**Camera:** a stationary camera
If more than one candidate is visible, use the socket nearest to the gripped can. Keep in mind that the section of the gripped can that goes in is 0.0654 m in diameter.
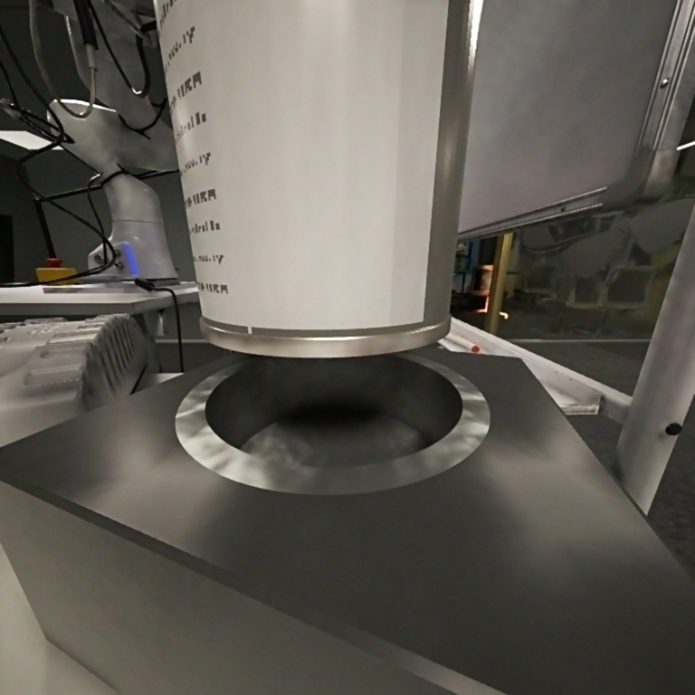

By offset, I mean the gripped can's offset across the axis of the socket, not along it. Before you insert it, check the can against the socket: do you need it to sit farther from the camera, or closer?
Closer

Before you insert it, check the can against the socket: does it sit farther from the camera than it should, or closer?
Farther

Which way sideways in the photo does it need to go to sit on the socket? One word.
right

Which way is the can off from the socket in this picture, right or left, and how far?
Left, 2 mm

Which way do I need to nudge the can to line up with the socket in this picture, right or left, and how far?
Right, 2 mm
